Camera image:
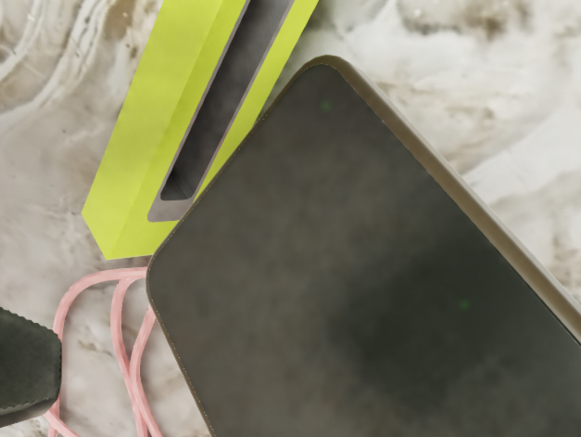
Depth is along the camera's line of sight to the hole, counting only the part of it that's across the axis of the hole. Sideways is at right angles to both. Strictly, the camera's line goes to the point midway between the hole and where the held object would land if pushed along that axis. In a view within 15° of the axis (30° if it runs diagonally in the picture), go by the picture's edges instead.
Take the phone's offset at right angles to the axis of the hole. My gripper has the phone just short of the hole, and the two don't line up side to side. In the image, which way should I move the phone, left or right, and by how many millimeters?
Right, 11.9 mm

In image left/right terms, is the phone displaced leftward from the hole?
Yes

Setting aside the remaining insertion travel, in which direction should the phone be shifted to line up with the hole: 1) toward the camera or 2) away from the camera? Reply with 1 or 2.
1

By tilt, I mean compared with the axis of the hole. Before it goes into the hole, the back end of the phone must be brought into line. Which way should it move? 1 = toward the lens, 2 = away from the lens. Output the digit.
2

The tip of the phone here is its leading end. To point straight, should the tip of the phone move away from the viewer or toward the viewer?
toward

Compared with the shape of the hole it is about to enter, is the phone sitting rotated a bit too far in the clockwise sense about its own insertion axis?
Yes

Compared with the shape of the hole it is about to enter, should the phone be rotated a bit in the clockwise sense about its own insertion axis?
No

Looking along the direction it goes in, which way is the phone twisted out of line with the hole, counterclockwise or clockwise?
It's twisted 14° clockwise out of line.

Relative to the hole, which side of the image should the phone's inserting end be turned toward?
Left

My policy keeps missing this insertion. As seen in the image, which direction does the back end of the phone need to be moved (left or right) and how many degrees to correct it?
Right, 2 degrees
